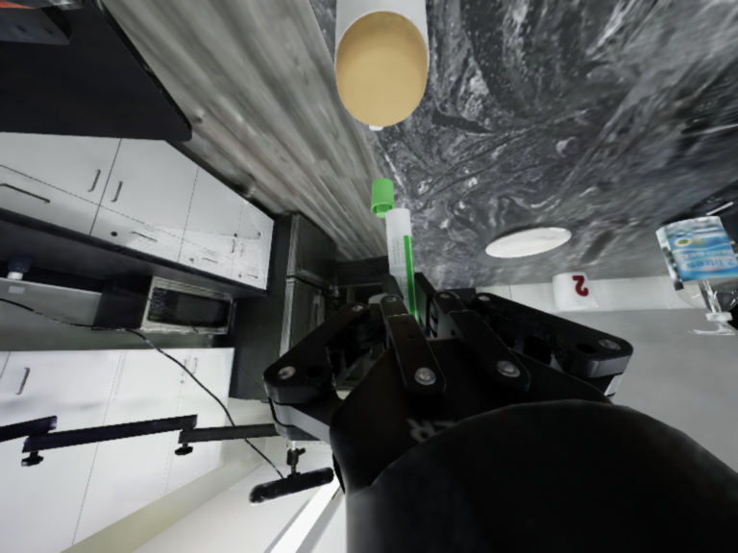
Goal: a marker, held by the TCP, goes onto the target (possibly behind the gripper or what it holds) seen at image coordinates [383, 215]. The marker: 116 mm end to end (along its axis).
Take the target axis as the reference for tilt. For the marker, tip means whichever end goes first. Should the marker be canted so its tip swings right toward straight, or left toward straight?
Right
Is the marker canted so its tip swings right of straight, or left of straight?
Left
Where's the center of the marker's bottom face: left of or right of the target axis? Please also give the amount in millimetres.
right, 10.5 mm
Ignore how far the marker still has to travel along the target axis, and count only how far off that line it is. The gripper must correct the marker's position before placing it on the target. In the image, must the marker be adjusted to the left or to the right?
To the left
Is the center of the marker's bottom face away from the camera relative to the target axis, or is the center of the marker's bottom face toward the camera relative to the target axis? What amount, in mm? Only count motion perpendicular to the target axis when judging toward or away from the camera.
toward, 12.7 mm
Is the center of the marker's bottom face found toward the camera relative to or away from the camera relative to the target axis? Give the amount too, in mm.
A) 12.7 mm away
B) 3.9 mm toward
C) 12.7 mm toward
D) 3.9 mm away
C
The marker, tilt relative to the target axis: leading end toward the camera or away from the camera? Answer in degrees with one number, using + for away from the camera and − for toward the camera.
-13
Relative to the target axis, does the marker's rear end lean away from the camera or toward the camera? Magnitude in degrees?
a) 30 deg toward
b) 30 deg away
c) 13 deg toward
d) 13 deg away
d
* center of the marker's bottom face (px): (397,211)
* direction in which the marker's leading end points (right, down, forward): [-0.07, -1.00, 0.06]
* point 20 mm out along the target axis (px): (383,239)
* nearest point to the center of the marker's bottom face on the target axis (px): (383,221)
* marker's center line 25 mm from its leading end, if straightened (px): (398,244)
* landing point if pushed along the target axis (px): (397,205)
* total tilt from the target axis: 13 deg
